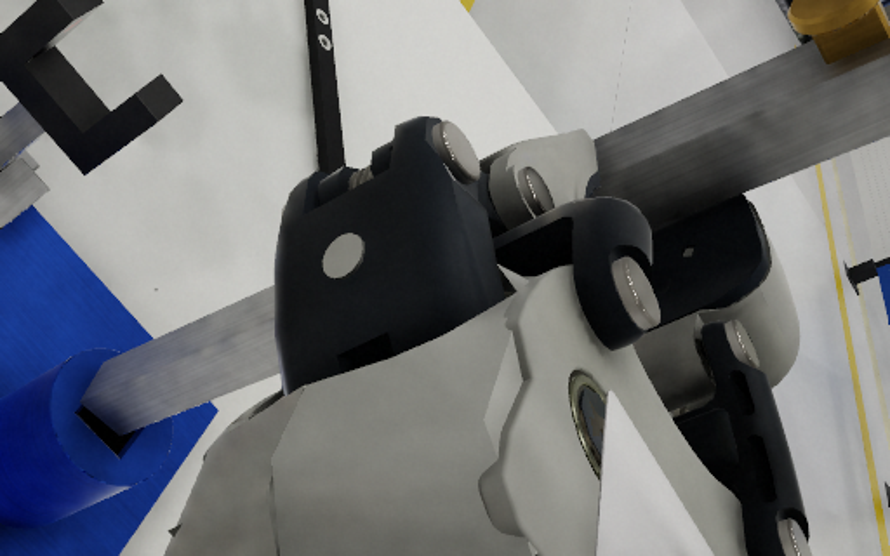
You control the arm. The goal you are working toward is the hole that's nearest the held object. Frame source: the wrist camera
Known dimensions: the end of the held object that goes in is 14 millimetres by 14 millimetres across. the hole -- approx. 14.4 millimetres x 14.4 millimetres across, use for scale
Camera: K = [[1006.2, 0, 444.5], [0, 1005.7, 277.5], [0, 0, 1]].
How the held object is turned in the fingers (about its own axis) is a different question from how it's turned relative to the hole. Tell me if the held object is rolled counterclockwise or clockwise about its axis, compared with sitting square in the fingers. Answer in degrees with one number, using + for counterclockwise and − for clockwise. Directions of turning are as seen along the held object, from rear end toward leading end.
6
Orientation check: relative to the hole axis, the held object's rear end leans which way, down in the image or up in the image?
down
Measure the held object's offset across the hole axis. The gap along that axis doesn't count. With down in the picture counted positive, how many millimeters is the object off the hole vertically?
-4.0 mm
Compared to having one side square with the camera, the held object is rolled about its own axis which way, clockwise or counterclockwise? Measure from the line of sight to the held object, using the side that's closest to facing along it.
counterclockwise
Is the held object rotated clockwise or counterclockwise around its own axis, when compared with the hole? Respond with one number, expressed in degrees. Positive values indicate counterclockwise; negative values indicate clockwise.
9
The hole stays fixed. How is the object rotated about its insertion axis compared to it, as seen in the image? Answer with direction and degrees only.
counterclockwise 9 degrees
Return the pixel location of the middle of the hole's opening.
(114, 415)
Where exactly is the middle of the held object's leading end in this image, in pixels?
(111, 399)
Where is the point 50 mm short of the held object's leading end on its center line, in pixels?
(251, 340)
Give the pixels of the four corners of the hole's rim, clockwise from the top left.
(110, 375), (150, 417), (119, 456), (77, 413)
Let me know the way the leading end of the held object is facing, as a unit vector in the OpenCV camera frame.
[-0.80, 0.33, 0.51]
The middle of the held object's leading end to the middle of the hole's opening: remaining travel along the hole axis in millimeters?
1.2 mm
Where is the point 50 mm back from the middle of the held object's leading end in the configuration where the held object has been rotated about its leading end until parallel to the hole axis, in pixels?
(246, 326)
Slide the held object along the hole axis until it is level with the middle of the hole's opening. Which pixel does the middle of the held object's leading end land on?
(108, 400)
